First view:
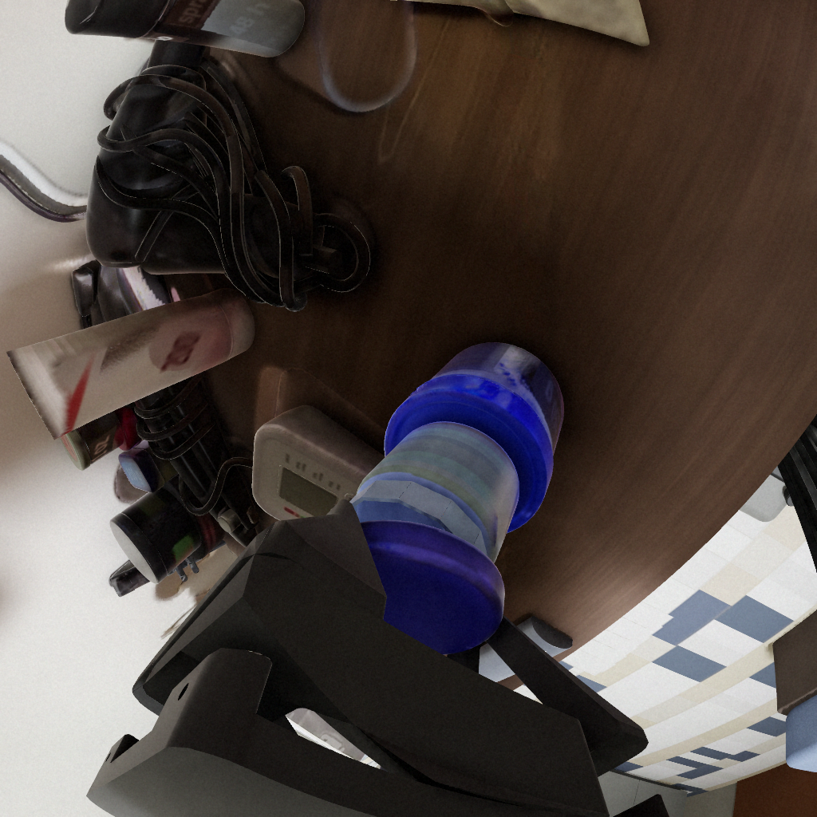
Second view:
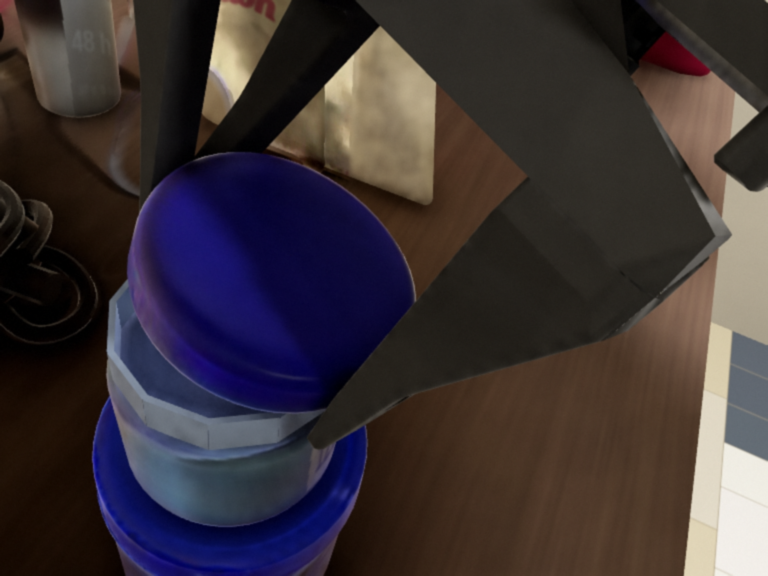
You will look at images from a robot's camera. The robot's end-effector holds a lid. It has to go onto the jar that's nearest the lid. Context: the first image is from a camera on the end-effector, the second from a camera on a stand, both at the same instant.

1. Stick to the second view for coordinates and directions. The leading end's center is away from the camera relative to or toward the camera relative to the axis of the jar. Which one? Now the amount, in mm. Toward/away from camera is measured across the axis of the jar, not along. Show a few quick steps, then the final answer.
The second view: leading end at [270, 293], jar at [234, 318]
The first view: leading end at [412, 580], jar at [403, 558]
Let g be the gap along the axis, d the offset away from the second view's camera, and s the offset to the right in the second view
s ≈ 7.5 mm
In the second view it looks 5.3 mm out along the axis: 0.63 g + 0.78 d - 0.03 s = 5.3
In the first view it looks 4.4 mm out along the axis: 0.82 g - 0.48 d - 0.31 s = 4.4
Solving: g = 8.4 mm, d = 0.3 mm
Final answer: away, 0.3 mm
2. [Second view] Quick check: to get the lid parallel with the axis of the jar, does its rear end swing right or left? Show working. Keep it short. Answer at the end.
Leading end at [270, 293]
10 mm back along its center line: [285, 265]
If it were straight, that would be at [273, 261]
The difference has a component of 12.3 px right
At about 4.96 px/mm, that's 12.3 / 4.96 = 2.5 mm
Its rear end leans asin(2.5 / 10) = 14° that way, so its leading end points left
Final answer: left
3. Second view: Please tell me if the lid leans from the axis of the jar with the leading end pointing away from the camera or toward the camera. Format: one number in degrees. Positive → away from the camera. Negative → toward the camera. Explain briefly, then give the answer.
Leading end at [270, 293]
10 mm back along its center line: [285, 265]
If it were straight, that would be at [273, 261]
The difference has a component of 2.1 px toward the camera
At about 3.55 px/mm, that's 2.1 / 3.55 = 0.6 mm
Its rear end leans asin(0.6 / 10) = 3° that way, so its leading end points away from the camera
Final answer: 3
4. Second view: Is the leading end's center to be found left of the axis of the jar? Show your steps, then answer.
Leading end at [270, 293], jar at [234, 318]
Gap along the axis ≈ 8.4 mm
Pushed straight on, it lands at [269, 318]
Its miss has a component of 34.6 px right
Scale that way ≈ 4.59 px/mm
Offset = 34.6 / 4.59 = 7.5 mm
Final answer: no
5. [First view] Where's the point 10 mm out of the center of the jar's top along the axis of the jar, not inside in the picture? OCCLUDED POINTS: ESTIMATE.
[389, 579]
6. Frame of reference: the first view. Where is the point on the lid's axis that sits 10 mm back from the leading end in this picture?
[405, 605]
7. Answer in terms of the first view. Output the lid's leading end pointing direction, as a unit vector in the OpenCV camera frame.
[0.20, -0.48, 0.85]
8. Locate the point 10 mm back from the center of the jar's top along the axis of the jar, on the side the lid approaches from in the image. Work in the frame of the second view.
[234, 288]
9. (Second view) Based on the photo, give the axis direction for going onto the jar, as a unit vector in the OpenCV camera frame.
[-0.17, 0.66, 0.73]
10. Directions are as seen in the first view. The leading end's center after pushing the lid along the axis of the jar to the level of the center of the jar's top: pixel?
[423, 562]
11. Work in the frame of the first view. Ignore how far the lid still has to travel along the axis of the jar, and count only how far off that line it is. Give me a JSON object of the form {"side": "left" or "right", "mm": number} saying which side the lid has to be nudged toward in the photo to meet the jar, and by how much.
{"side": "left", "mm": 6.3}
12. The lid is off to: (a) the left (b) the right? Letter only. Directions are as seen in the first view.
b
